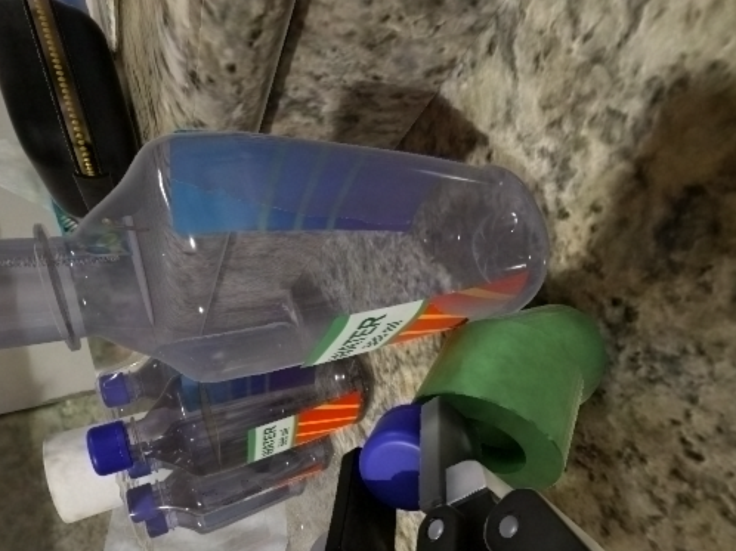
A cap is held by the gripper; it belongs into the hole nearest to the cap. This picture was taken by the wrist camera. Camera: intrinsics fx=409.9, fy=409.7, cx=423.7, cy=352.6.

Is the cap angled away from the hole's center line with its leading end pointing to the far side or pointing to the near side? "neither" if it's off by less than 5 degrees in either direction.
Far side
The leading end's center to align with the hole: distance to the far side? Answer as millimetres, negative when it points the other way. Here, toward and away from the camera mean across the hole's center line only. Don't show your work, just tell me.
0.6
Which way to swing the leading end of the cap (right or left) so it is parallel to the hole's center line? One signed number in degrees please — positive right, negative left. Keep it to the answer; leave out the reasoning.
4
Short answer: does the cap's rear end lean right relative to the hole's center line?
Yes
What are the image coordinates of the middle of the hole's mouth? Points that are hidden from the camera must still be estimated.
(479, 446)
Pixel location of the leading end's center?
(416, 442)
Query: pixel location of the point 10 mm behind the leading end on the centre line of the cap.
(409, 459)
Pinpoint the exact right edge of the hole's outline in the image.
(523, 467)
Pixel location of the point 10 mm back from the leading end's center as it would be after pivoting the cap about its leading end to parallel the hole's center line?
(404, 467)
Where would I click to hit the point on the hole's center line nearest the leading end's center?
(470, 469)
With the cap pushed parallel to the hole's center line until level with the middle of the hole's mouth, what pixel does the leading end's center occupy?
(427, 421)
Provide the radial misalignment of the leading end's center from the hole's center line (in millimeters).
20.5
